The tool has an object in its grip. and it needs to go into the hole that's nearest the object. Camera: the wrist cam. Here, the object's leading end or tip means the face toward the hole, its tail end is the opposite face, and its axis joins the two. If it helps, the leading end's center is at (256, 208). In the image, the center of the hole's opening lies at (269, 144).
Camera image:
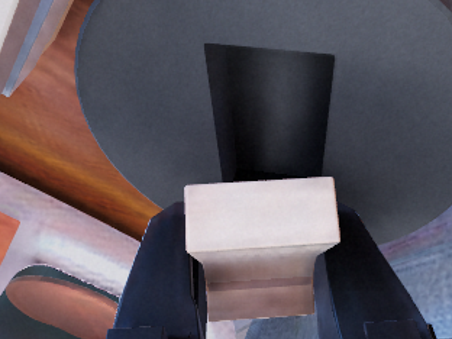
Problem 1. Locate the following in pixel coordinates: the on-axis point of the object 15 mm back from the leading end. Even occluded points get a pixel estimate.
(260, 266)

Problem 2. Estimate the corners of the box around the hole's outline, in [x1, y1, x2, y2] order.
[203, 42, 335, 217]

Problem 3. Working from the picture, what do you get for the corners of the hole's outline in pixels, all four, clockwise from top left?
(203, 42), (335, 54), (316, 217), (225, 204)

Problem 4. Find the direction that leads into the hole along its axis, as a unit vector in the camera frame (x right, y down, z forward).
[0.19, -0.75, 0.64]

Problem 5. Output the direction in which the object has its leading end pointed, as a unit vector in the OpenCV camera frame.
[-0.07, -0.97, 0.24]

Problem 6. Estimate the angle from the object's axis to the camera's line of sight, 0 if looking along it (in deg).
79

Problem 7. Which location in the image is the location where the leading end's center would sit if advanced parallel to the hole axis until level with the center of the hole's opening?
(269, 157)

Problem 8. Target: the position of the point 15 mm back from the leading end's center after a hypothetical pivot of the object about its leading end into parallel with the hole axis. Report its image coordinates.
(243, 257)

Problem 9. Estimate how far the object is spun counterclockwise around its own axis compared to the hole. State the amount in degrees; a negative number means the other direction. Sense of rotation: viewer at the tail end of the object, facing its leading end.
-5

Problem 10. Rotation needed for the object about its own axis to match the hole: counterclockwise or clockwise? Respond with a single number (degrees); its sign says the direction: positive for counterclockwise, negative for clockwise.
+5

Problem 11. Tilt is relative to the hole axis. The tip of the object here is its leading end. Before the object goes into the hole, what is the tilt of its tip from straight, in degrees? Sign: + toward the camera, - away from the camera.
+25°

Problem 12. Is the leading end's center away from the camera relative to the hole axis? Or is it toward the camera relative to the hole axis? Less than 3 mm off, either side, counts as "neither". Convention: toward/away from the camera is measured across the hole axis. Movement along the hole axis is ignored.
away

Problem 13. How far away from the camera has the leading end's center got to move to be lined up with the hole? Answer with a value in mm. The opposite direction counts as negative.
-5

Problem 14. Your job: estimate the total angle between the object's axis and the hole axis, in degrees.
31
